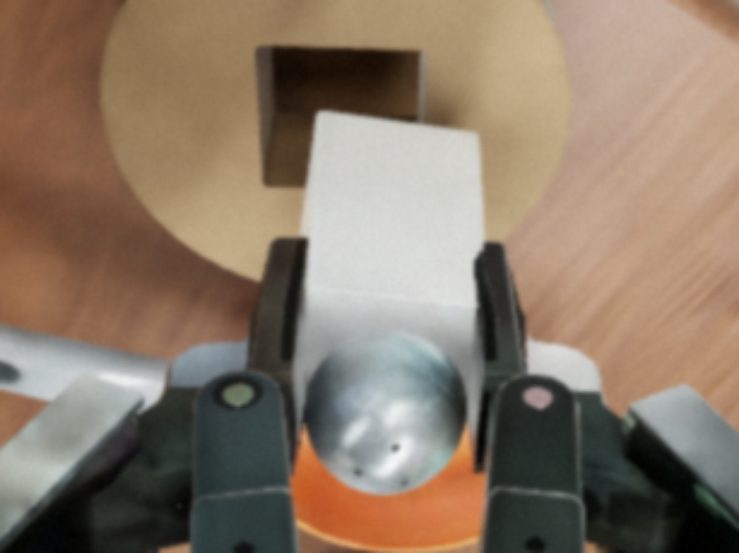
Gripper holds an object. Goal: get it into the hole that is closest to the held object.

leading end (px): (387, 189)
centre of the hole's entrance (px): (342, 121)
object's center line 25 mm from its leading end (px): (386, 257)
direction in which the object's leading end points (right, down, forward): [-0.09, -0.51, 0.86]
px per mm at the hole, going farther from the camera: 3.9
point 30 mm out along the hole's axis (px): (337, 204)
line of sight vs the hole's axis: 32°
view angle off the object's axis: 31°
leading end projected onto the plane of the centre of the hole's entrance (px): (386, 158)
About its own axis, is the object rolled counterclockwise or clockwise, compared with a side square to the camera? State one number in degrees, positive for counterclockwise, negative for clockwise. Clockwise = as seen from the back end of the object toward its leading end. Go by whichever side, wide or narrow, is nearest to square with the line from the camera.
-9
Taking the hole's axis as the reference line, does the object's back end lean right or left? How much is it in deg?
0°
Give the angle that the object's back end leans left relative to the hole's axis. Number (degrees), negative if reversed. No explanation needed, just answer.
0
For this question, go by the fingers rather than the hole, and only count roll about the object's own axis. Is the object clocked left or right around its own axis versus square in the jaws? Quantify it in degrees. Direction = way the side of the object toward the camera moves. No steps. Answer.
7° right
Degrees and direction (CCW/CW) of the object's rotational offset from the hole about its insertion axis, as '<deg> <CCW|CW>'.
8 CW
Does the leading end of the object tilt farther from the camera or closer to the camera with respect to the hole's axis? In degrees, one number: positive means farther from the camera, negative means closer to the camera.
4
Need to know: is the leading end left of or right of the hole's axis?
right
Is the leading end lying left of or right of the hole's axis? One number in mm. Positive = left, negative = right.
-9.9
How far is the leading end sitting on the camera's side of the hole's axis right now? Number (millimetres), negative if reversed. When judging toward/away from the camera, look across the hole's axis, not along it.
-9.2
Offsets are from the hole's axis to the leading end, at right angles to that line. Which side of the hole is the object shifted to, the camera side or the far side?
The far side, 9.2 mm.
